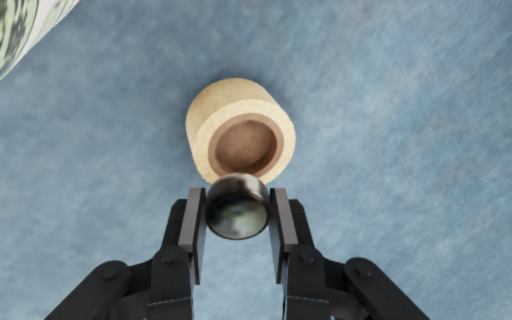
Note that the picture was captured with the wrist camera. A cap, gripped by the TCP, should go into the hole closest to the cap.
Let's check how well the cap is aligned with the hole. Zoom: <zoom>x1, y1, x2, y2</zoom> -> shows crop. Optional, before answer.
<zoom>160, 60, 350, 250</zoom>
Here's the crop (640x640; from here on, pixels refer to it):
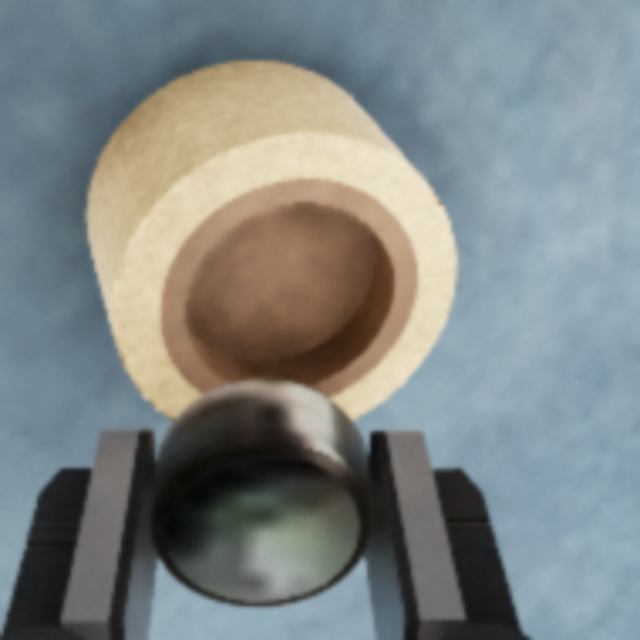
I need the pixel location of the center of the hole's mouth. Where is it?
(292, 302)
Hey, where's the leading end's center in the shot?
(261, 464)
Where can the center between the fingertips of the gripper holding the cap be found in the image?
(263, 513)
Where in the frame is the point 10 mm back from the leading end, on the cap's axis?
(263, 511)
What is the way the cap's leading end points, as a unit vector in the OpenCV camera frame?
[-0.07, -0.54, 0.84]
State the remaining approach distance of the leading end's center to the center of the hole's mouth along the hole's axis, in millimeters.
15.4 mm
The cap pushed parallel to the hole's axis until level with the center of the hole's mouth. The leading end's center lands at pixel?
(237, 402)
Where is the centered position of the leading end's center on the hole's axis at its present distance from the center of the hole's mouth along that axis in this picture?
(321, 358)
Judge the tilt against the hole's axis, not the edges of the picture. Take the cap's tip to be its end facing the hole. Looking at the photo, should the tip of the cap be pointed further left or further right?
It should be pointed further left.
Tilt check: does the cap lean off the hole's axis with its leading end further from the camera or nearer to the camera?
Further
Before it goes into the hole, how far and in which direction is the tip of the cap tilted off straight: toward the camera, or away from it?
4° away from the camera
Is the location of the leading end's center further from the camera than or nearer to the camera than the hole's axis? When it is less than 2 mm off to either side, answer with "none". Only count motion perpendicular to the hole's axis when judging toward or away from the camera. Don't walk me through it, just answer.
Further
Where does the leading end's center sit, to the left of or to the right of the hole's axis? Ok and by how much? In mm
13.8 mm left
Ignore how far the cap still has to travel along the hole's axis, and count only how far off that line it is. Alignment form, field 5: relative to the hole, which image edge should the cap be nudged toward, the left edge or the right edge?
Right edge
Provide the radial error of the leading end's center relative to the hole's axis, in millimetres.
18.8
